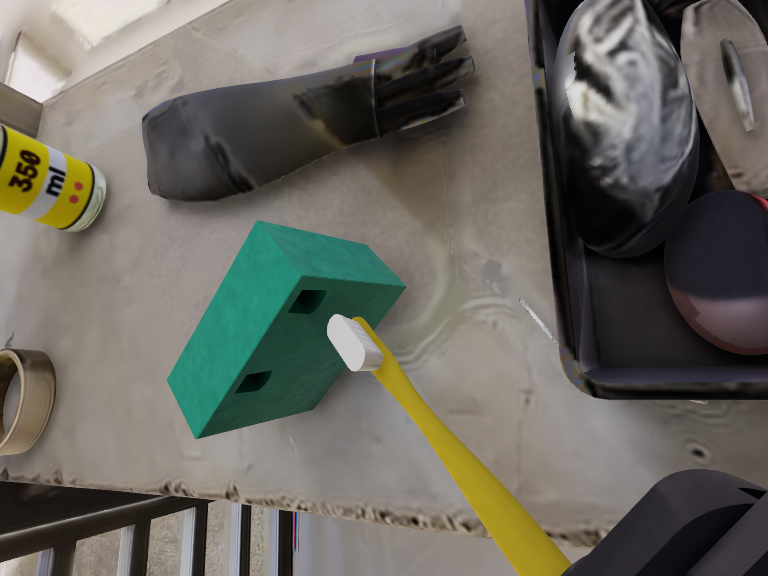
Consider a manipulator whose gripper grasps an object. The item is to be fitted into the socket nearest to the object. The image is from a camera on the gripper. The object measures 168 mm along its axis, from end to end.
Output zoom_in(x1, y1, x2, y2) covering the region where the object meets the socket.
zoom_in(240, 240, 410, 410)
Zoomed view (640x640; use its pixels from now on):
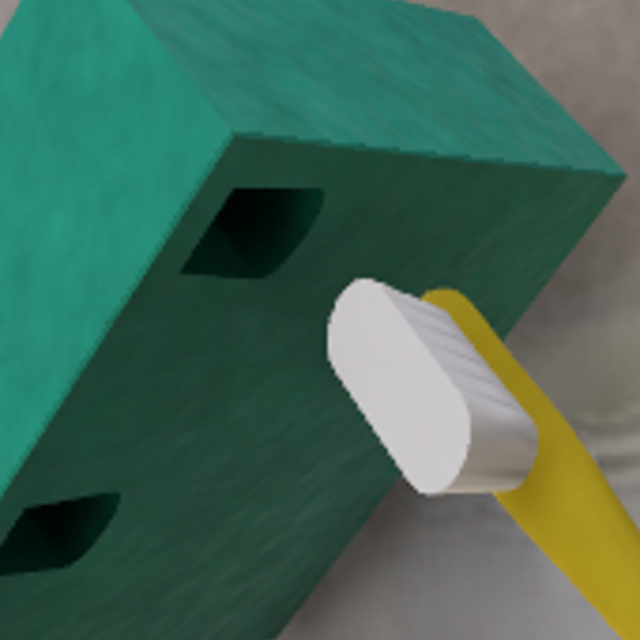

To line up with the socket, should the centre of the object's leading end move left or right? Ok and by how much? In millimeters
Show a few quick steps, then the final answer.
Leading end at (385, 307), socket at (257, 233)
Gap along the axis ≈ 17.4 mm
Pushed straight in, it lands at (301, 204)
Its miss has a component of 52.0 px right
Scale that way ≈ 8.79 px/mm
Offset = 52.0 / 8.79 = 5.9 mm
Final answer: 5.9 mm left

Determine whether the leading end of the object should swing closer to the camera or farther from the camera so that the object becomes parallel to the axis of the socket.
Closer
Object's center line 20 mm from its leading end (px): (466, 416)
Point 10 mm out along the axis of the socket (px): (304, 293)
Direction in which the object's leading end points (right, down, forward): [-0.48, -0.50, 0.72]
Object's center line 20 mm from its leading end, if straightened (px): (491, 439)
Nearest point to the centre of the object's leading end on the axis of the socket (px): (340, 339)
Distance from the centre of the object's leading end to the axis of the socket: 6.0 mm
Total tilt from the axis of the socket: 19°
